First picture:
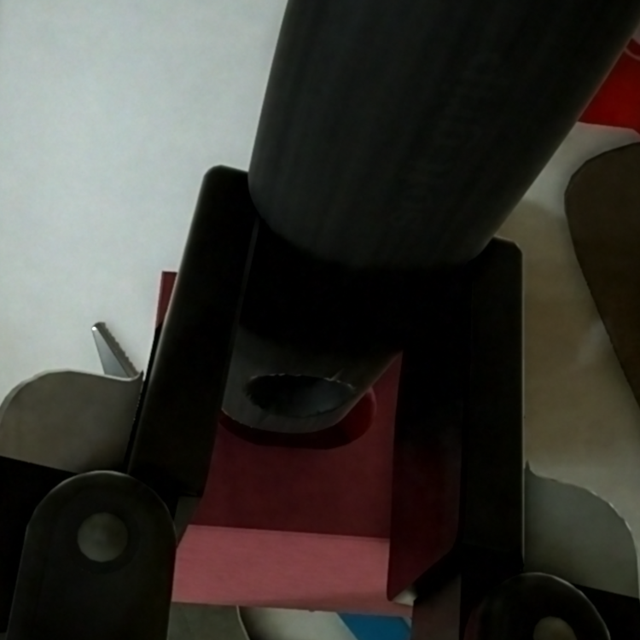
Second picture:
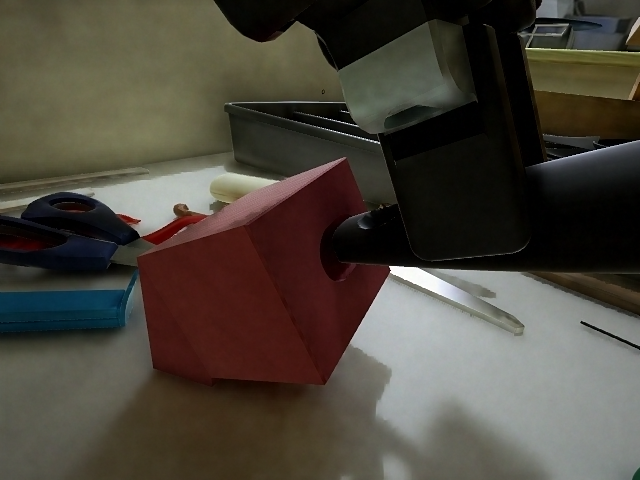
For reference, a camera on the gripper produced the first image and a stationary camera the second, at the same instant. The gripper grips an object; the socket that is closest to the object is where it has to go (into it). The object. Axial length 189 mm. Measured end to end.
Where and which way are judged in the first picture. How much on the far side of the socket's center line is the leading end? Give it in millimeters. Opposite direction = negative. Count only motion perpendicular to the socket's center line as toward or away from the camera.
-2
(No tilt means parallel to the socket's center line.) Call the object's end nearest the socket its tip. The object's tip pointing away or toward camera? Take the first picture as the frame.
toward
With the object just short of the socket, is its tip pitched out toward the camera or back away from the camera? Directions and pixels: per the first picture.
Out toward the camera
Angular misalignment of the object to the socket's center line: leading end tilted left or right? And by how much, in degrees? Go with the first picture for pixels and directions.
Left, 6°
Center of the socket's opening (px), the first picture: (293, 399)
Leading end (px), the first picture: (278, 403)
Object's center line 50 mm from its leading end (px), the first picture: (373, 192)
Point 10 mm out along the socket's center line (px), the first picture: (301, 369)
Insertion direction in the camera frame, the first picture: [-0.09, 0.52, 0.85]
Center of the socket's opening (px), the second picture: (343, 246)
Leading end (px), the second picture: (346, 238)
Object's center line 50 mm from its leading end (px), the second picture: (548, 214)
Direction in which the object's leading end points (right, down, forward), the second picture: [-0.77, 0.09, 0.64]
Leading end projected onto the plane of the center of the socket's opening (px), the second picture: (345, 238)
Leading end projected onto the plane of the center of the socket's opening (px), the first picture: (277, 405)
